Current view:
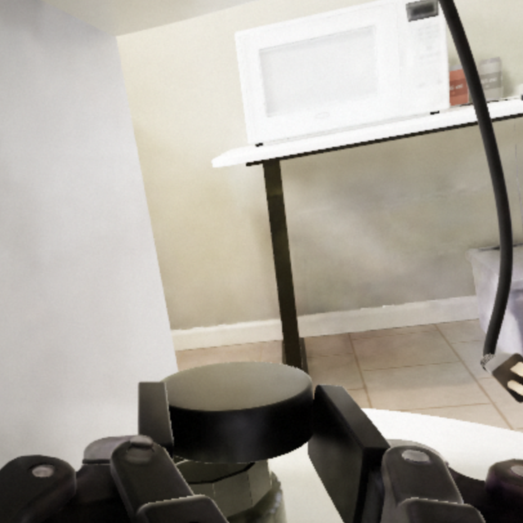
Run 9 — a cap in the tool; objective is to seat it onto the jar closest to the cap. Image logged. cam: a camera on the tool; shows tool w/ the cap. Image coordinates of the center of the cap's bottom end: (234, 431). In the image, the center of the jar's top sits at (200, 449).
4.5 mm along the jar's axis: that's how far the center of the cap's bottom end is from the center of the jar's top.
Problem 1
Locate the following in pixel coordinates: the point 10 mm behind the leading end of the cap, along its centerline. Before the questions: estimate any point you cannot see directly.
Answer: (230, 398)
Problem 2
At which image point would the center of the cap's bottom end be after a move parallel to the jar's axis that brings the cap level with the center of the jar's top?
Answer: (236, 445)
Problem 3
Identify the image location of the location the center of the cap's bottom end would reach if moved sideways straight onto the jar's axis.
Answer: (197, 435)
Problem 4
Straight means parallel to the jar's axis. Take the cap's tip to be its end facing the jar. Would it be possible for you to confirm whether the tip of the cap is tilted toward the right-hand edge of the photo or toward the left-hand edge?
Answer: It is tilted toward the left-hand edge.
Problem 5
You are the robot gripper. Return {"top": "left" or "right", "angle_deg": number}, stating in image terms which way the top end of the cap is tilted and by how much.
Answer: {"top": "right", "angle_deg": 3}
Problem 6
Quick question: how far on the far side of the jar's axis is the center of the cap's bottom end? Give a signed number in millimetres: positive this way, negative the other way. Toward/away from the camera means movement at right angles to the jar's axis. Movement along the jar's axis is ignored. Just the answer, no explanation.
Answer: -0.8
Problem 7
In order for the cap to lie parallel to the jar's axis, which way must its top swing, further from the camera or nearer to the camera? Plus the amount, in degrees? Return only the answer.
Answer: Nearer, 3°
